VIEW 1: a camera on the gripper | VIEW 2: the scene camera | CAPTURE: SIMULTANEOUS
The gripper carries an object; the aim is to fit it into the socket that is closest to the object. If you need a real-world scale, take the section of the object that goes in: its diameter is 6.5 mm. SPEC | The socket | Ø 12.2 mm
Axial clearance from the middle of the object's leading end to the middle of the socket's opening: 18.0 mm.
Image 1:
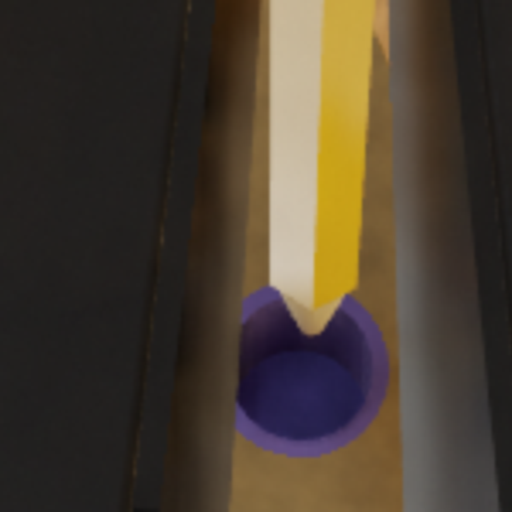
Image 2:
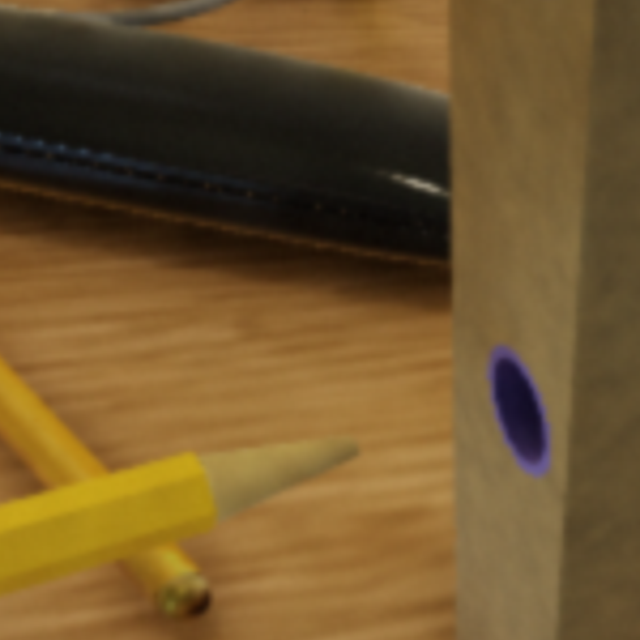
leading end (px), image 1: (311, 322)
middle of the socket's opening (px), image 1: (300, 367)
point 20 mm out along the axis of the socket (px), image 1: (302, 284)
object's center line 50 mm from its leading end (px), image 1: (319, 94)
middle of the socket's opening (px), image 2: (518, 411)
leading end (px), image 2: (355, 445)
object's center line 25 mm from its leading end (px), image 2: (83, 525)
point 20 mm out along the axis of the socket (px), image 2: (337, 468)
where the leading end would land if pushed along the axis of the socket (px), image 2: (519, 394)
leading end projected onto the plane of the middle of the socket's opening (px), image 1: (309, 395)

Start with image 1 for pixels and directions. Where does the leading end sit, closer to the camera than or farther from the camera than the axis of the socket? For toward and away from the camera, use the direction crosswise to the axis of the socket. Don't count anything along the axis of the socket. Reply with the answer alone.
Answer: closer

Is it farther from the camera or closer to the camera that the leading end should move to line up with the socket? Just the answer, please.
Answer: farther

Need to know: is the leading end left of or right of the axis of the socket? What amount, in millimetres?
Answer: right, 0.8 mm

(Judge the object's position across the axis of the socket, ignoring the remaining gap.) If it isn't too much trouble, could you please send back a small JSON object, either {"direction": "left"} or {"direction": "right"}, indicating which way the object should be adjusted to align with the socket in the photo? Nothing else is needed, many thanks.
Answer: {"direction": "left"}

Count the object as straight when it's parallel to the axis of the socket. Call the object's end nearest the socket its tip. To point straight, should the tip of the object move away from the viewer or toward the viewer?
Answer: toward

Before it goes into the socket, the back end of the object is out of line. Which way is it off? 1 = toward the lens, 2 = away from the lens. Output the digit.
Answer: 1
